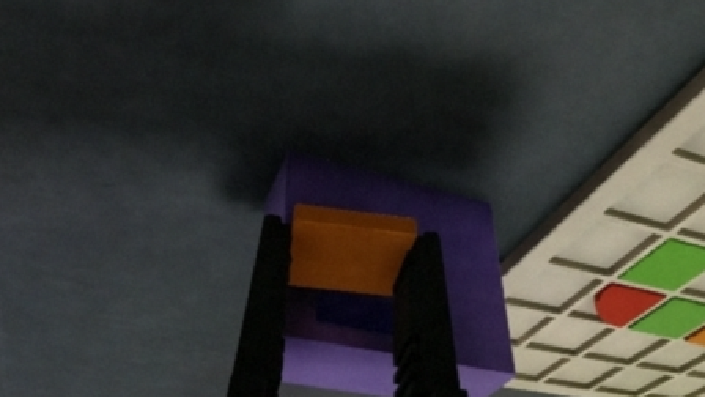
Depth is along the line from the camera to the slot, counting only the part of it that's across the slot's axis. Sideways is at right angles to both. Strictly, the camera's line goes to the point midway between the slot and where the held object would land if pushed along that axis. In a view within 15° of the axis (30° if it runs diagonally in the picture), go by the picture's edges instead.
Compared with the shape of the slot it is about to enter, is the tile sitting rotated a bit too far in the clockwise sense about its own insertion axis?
Yes

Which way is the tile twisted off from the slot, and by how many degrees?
Clockwise, 2°

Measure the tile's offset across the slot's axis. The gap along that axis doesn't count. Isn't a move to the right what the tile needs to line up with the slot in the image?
Yes

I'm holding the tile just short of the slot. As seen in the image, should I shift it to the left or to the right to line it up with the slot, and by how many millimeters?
To the right, 12 mm

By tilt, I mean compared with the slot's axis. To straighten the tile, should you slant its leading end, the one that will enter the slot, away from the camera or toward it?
toward

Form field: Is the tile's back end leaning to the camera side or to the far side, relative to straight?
The back end leans 7° to the camera side.

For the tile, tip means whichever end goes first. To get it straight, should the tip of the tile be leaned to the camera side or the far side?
Lean it 7° to the camera side.

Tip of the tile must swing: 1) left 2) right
1

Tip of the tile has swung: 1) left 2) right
2

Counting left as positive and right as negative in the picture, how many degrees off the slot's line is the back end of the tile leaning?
10°
